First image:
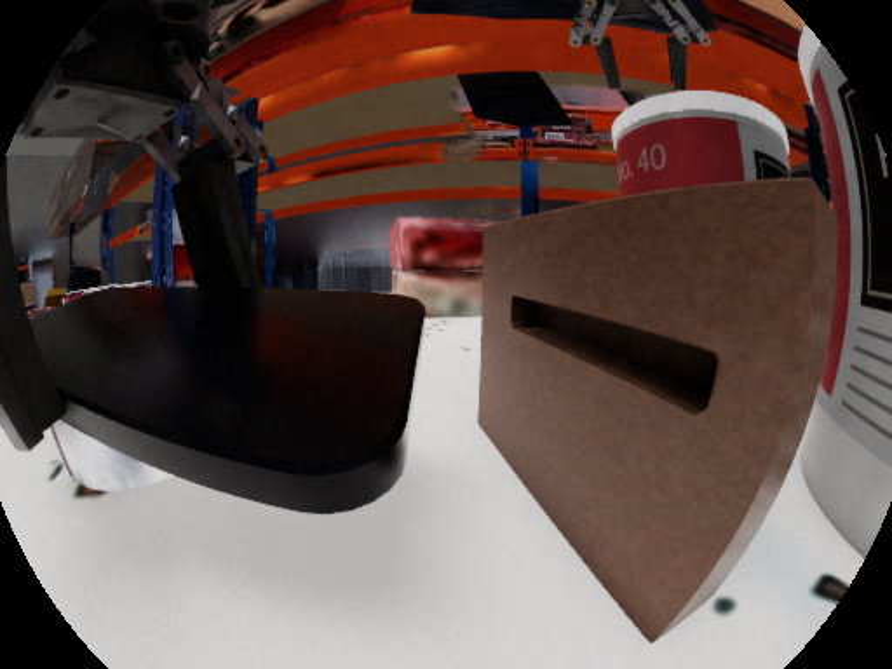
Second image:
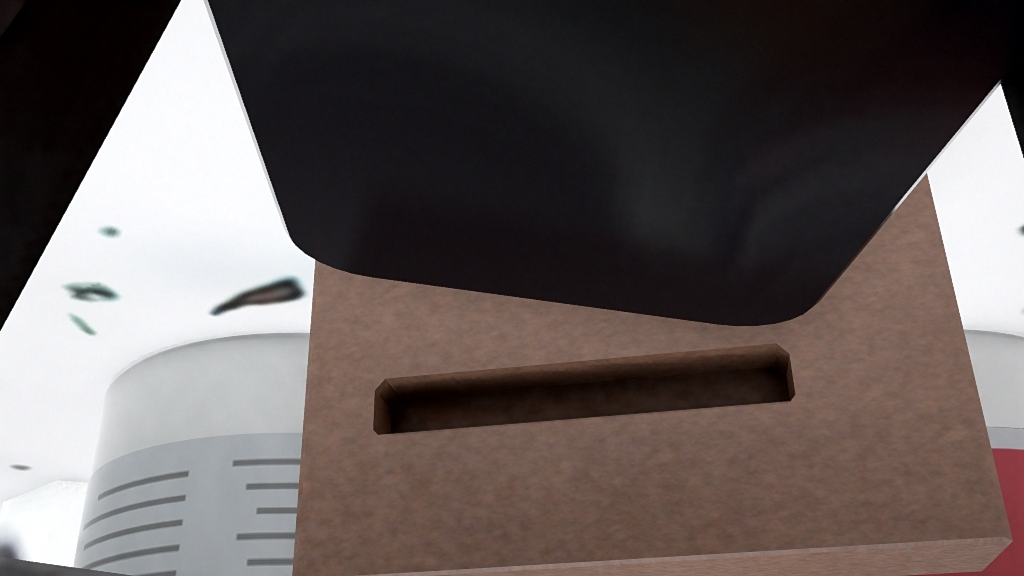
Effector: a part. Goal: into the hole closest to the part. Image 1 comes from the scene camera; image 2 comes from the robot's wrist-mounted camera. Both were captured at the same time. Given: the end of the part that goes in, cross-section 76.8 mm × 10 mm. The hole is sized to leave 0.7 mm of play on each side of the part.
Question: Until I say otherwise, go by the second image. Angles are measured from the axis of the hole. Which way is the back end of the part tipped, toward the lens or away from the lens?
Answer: Toward the lens
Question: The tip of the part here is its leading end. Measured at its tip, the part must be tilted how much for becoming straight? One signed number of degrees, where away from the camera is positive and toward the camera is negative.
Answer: -8°
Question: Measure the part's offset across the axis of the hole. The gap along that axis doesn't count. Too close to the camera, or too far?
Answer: Too far.
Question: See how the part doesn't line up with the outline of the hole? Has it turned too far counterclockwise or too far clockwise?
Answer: clockwise
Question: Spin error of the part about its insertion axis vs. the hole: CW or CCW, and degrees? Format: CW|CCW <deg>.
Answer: CW 9
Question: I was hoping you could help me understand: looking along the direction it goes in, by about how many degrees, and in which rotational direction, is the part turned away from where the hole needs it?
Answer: 9° clockwise
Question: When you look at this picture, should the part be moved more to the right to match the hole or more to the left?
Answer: left
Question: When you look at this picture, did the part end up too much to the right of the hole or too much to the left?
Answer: right
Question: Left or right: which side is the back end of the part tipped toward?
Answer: Right
